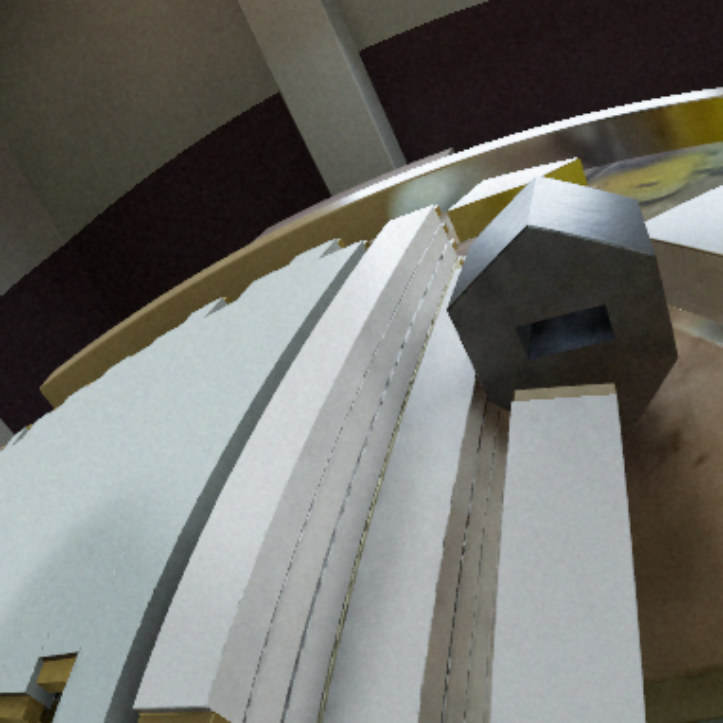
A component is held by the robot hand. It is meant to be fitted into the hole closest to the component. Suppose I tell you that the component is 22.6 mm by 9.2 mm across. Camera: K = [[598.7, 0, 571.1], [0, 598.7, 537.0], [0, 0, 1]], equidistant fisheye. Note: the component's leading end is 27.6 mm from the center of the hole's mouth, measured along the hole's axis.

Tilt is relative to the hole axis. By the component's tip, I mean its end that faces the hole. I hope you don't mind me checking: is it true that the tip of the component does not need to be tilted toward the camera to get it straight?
Yes
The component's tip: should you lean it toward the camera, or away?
away
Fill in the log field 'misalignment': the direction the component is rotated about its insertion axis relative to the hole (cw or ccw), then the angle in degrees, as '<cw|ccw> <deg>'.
cw 11
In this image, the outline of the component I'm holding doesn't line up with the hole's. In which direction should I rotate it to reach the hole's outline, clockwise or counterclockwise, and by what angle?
Counterclockwise, 11°.
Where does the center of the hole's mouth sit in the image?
(565, 332)
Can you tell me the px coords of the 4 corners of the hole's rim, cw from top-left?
(514, 327), (605, 304), (615, 339), (528, 360)
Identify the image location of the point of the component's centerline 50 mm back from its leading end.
(567, 582)
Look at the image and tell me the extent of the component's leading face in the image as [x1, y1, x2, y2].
[514, 382, 615, 405]
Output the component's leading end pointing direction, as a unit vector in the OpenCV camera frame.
[-0.01, -0.80, 0.60]
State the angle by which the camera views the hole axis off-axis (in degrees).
30 degrees
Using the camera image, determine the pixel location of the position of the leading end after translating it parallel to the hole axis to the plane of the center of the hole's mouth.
(565, 333)
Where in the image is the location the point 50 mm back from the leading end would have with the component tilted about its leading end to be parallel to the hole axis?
(564, 570)
